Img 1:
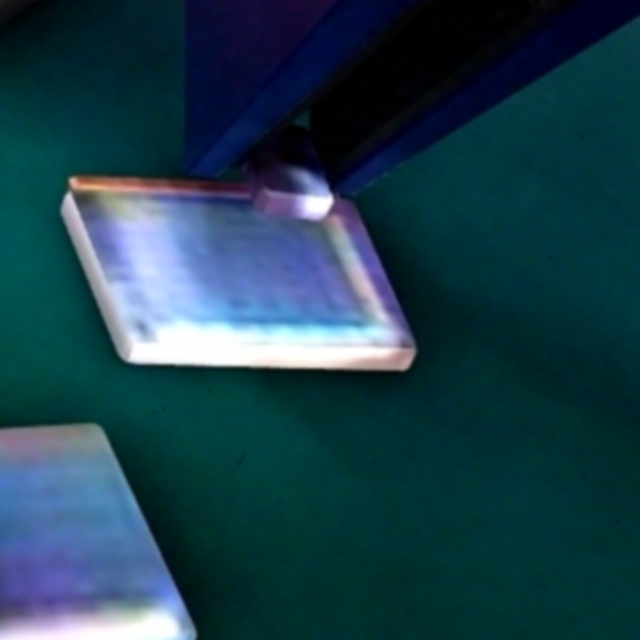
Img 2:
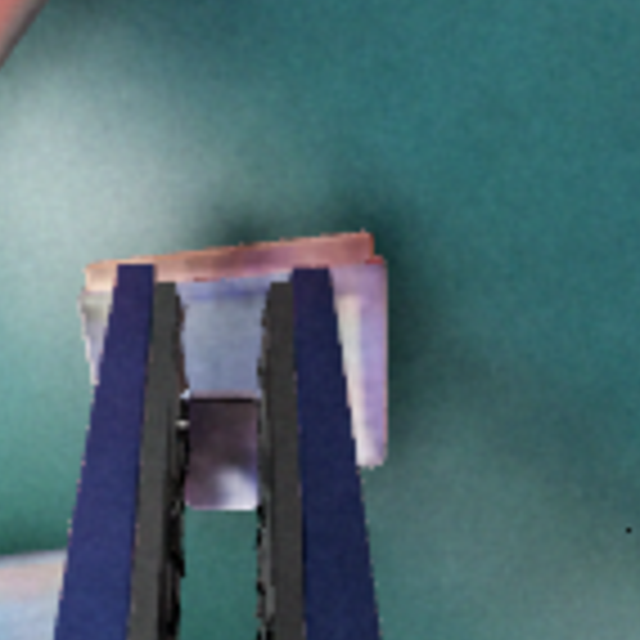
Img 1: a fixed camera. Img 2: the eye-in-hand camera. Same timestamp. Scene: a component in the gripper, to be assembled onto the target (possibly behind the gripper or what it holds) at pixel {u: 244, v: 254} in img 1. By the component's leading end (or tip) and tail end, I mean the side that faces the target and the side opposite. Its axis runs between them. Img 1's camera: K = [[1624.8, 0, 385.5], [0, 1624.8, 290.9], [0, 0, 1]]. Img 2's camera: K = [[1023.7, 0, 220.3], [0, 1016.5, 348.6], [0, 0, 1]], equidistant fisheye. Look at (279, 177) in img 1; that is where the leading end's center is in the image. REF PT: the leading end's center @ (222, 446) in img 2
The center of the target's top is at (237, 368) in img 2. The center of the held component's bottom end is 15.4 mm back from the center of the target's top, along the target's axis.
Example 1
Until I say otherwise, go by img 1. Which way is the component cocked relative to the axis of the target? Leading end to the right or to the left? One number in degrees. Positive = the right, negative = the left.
0
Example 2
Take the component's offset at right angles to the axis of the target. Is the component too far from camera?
No
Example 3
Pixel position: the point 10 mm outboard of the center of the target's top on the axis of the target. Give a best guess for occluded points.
(270, 189)
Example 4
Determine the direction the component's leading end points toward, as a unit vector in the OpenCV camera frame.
[-0.36, 0.72, 0.59]
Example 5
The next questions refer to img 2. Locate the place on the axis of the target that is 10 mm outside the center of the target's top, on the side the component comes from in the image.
(238, 394)
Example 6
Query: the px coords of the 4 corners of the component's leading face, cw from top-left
(184, 389), (262, 391), (258, 501), (184, 499)
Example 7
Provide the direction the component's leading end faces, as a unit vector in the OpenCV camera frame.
[0.01, -0.29, 0.96]
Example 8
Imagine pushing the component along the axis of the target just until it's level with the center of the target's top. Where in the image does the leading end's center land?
(223, 401)
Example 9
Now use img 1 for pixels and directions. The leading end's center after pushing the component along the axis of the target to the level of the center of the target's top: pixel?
(238, 278)
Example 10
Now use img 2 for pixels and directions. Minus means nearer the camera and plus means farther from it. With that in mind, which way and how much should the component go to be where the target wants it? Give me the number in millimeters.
-4.5 mm
